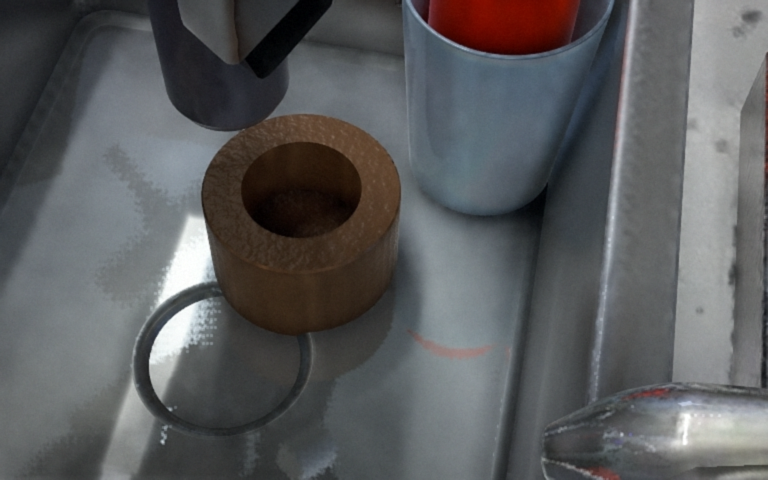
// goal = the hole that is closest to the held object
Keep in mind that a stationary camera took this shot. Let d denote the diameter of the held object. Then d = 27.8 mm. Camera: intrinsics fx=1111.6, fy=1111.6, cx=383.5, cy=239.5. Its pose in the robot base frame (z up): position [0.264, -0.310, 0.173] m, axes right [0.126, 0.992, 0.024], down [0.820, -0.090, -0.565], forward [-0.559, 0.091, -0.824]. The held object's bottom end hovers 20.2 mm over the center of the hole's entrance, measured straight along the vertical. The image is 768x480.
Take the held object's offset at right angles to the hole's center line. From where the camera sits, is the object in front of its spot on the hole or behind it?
behind
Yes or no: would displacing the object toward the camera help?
Yes
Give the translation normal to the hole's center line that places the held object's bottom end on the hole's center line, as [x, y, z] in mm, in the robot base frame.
[14.3, 14.5, 0.0]
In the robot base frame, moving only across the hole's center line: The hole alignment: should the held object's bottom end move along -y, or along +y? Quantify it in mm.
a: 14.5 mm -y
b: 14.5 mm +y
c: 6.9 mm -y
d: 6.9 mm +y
b
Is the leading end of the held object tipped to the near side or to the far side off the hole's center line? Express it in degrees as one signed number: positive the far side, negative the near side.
1.6
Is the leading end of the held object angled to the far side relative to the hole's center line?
yes
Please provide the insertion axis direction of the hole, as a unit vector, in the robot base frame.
[0.00, 0.00, -1.00]
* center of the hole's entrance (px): (301, 188)
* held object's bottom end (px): (229, 90)
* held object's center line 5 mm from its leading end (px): (227, 76)
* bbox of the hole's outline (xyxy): [241, 142, 361, 237]
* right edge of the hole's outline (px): (361, 182)
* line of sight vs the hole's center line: 37.2°
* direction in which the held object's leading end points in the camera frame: [-0.02, 0.54, 0.84]
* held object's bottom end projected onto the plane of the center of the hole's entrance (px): (237, 146)
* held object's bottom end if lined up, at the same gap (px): (298, 133)
